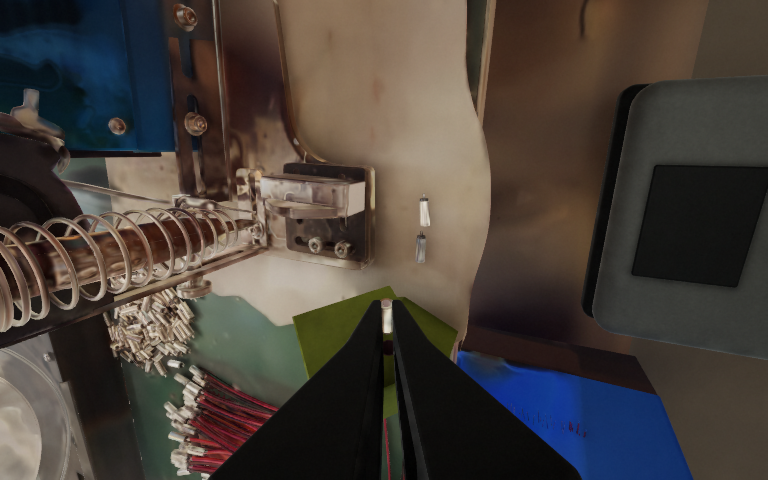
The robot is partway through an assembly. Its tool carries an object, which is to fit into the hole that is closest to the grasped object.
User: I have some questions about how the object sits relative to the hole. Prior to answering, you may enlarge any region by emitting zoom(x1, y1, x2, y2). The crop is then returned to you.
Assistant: zoom(320, 280, 420, 380)
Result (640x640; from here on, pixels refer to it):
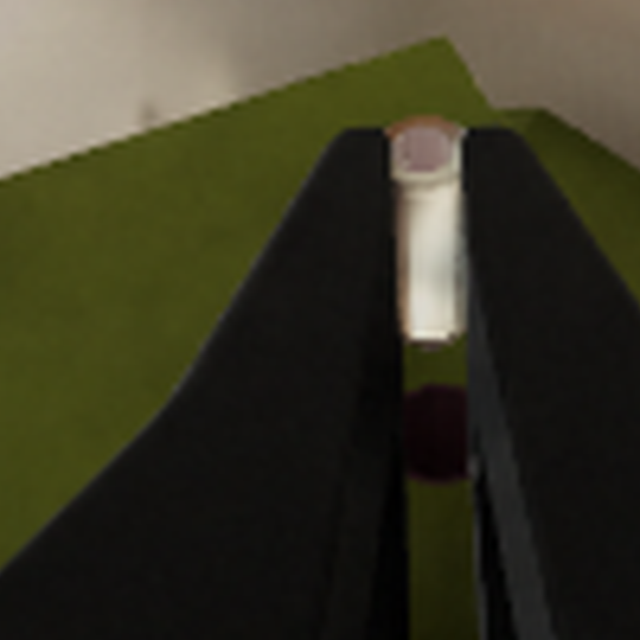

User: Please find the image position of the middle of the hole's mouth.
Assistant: (439, 433)

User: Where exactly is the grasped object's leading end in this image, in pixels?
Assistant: (431, 344)

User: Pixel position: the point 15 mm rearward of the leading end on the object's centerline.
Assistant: (423, 171)

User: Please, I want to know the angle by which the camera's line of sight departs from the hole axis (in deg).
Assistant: 35 degrees

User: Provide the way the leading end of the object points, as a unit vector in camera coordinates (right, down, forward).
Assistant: [0.04, 0.78, 0.63]

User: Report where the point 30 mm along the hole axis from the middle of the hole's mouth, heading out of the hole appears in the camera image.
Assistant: (424, 80)

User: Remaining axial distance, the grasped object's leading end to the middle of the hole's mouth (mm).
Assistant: 11 mm

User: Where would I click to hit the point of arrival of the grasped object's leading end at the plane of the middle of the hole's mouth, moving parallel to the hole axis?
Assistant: (436, 459)

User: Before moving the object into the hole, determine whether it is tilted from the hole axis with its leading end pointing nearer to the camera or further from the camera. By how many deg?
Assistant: Further, 2 degrees

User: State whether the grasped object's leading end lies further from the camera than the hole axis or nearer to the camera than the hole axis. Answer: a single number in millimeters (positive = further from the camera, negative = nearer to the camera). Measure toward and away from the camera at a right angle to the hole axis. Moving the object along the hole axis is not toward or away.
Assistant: -2

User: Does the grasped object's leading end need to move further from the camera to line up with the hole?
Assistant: Yes

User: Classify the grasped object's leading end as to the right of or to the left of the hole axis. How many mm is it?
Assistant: 0 mm

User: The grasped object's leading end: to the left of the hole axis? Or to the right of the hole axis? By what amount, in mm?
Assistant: 0 mm

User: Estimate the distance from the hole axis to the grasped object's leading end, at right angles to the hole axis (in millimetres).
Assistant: 2 mm
